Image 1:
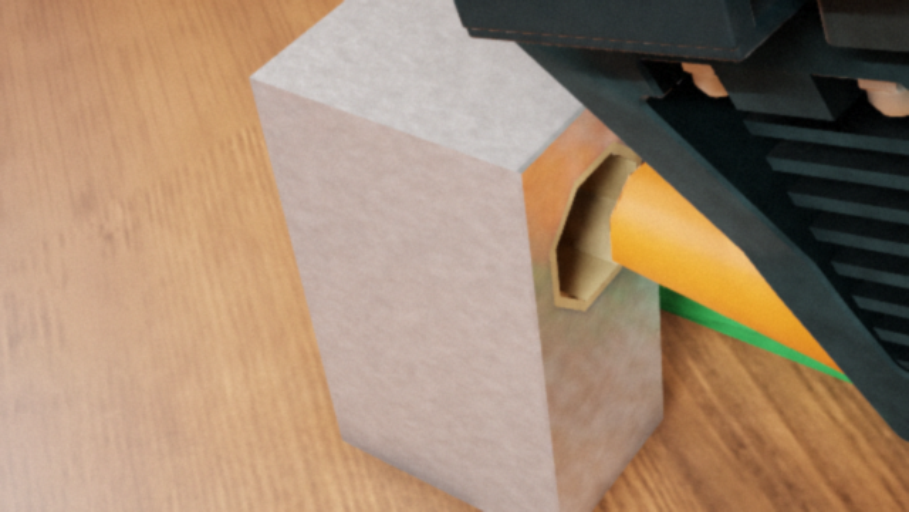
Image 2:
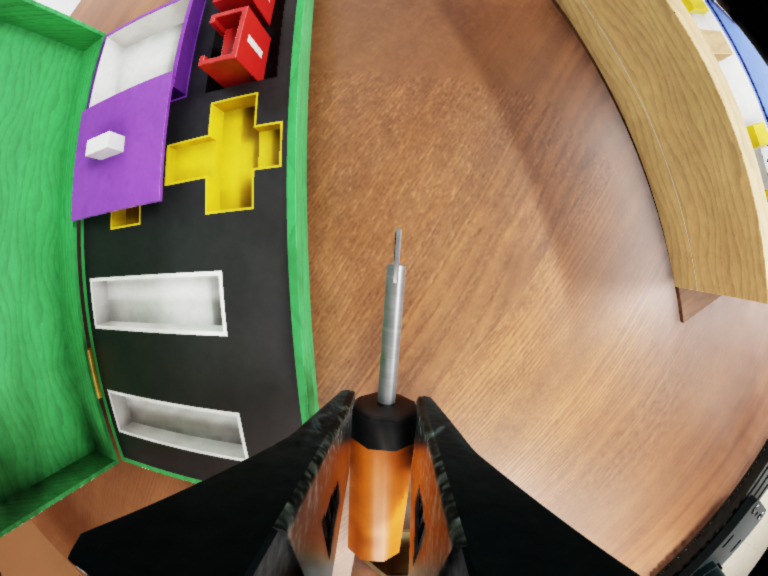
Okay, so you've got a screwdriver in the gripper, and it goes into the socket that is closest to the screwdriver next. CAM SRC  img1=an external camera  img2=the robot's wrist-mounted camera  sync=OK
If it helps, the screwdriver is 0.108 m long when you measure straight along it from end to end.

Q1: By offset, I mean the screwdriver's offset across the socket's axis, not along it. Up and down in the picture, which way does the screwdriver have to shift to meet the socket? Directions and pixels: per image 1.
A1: Down
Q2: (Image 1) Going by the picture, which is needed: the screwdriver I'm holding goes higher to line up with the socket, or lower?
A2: lower
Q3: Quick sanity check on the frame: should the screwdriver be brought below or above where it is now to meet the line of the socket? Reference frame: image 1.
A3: Below
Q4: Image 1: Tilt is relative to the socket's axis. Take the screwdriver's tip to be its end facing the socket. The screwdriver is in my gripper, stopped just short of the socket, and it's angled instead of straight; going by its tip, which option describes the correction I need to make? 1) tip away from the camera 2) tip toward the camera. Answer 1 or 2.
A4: 2
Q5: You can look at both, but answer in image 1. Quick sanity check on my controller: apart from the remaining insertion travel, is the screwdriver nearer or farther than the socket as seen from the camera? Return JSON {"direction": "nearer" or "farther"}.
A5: {"direction": "farther"}
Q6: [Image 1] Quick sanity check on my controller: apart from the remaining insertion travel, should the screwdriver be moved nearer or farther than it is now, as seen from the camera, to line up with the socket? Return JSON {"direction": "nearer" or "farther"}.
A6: {"direction": "nearer"}
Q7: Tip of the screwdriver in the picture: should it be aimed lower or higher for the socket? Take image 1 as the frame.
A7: lower
